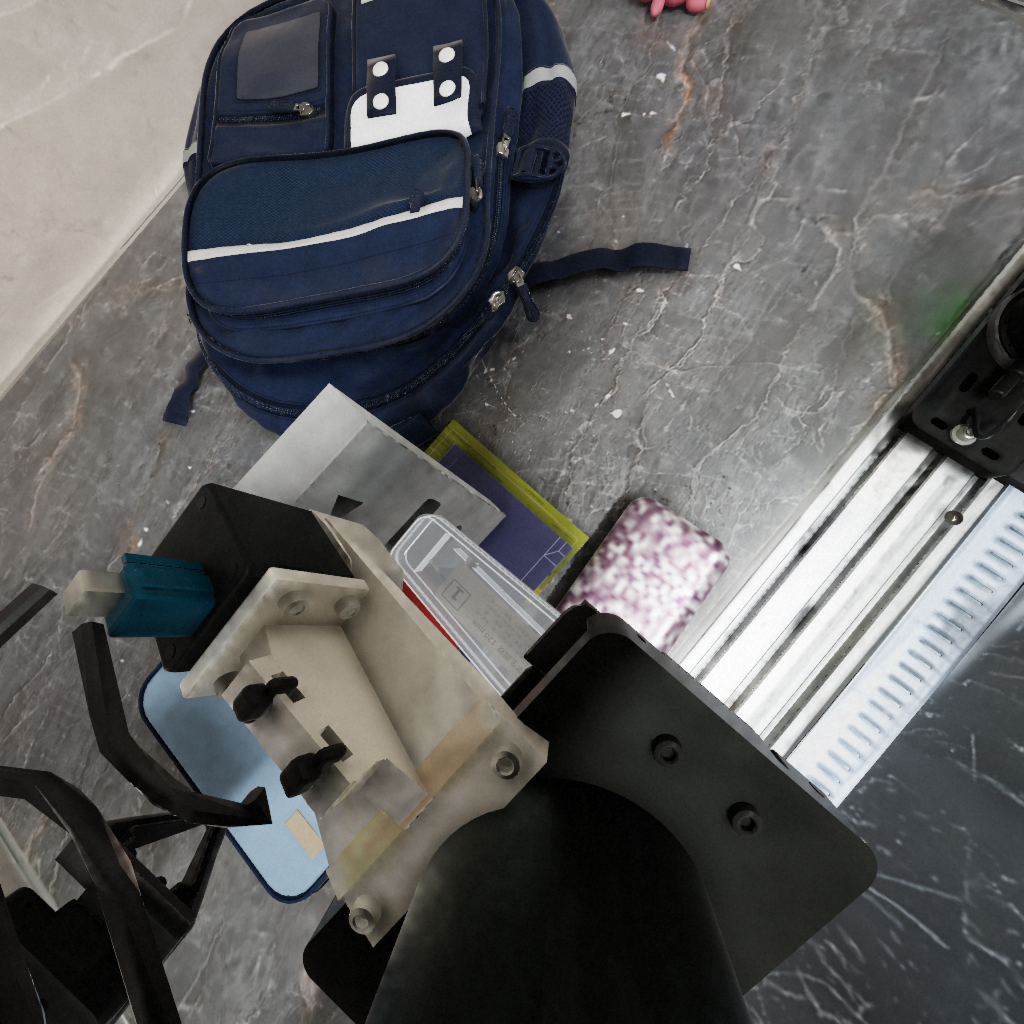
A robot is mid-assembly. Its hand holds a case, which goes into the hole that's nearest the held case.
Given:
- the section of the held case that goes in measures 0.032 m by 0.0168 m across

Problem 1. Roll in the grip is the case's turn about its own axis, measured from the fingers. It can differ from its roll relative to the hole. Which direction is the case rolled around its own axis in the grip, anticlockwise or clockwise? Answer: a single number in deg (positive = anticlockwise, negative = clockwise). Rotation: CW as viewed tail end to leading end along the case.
0
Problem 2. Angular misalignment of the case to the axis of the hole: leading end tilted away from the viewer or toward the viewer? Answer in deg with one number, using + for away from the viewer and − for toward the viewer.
0
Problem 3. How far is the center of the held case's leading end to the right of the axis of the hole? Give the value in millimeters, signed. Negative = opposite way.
-2.7
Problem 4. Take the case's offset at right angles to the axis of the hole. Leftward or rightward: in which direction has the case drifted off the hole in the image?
Leftward
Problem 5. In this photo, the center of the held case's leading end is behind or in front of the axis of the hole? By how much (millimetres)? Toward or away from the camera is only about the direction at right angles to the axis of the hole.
behind, 1.6 mm
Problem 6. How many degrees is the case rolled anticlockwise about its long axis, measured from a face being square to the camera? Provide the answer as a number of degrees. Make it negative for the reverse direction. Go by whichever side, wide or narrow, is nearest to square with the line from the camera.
19
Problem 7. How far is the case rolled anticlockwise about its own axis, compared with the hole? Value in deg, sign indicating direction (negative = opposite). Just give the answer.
7
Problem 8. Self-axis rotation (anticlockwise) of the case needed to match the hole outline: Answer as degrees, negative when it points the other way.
-7
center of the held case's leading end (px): (410, 533)
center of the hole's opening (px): (411, 526)
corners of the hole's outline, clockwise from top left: (428, 497), (442, 503), (396, 553), (378, 551)
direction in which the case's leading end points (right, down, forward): [-0.72, -0.66, 0.22]
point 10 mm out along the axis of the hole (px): (426, 541)
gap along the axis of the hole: 1.2 mm
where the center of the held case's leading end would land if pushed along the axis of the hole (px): (408, 531)
